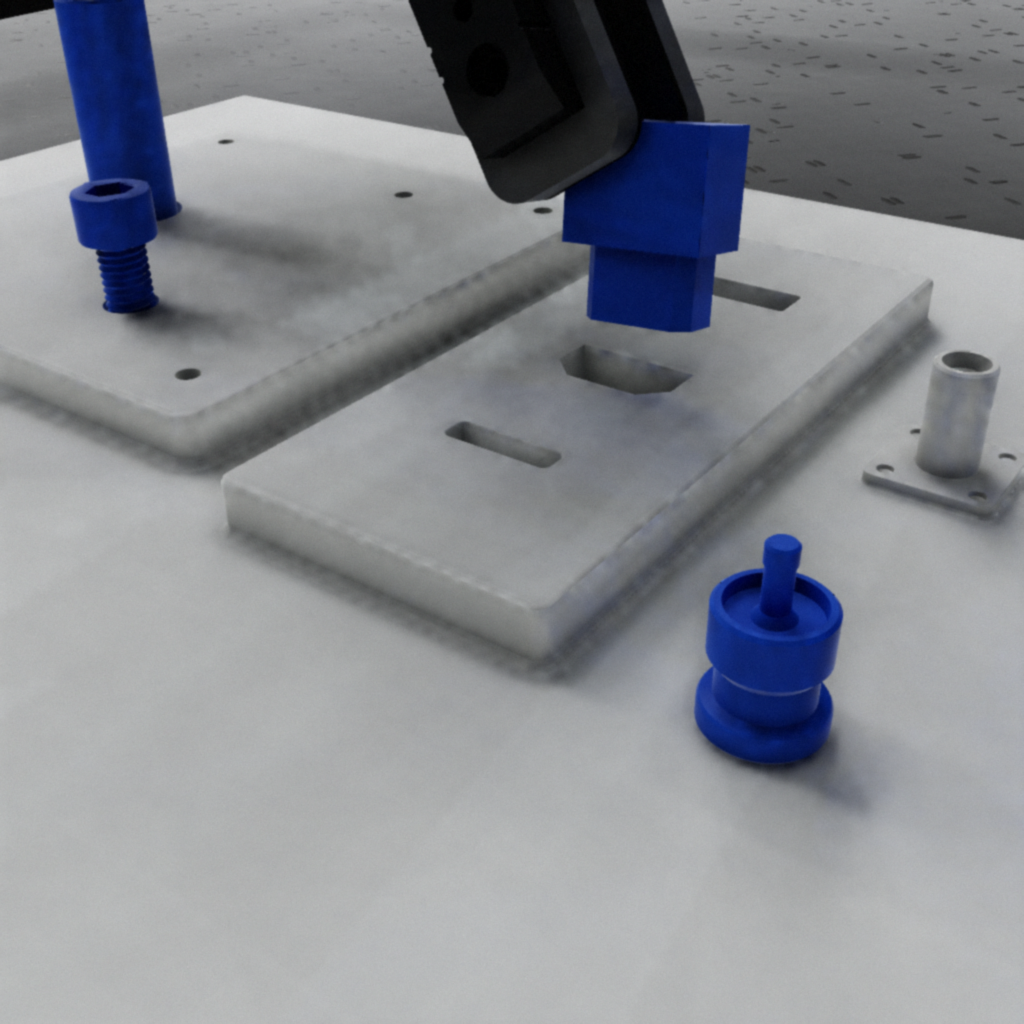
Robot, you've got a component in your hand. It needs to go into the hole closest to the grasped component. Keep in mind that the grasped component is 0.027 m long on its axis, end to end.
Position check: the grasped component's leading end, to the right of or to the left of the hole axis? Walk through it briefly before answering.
Lower end at (643, 322), hole at (619, 370)
Gap along the axis ≈ 8.4 mm
Pushed straight in, it lands at (641, 377)
Its miss has a component of 21.7 px to the right
Scale that way ≈ 6.99 px/mm
Offset = 21.7 / 6.99 = 3.1 mm
Answer: right

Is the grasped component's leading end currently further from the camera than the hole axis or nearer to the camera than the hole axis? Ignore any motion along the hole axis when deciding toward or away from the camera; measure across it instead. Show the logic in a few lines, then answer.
Lower end at (643, 322), hole at (619, 370)
Gap along the axis ≈ 8.4 mm
Pushed straight in, it lands at (641, 377)
Its miss has a component of 5.6 px nearer to the camera
Scale that way ≈ 3.0 px/mm
Offset = 5.6 / 3.0 = 1.9 mm
Answer: nearer

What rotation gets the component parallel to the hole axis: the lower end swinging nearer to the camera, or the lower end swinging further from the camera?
further

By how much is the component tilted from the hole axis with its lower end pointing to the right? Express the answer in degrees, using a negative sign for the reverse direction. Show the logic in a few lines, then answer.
Lower end at (643, 322)
20 mm back along its center line: (654, 173)
If it were straight, that would be at (650, 179)
The difference has a component of 4.3 px to the right
At about 7.6 px/mm, that's 4.3 / 7.6 = 0.6 mm
Its top leans asin(0.6 / 20) = 2° that way, so its lower end points to the left
Answer: -2

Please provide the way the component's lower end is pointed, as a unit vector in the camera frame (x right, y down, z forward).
[-0.04, 0.94, 0.33]

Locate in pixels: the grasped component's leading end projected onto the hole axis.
(621, 316)
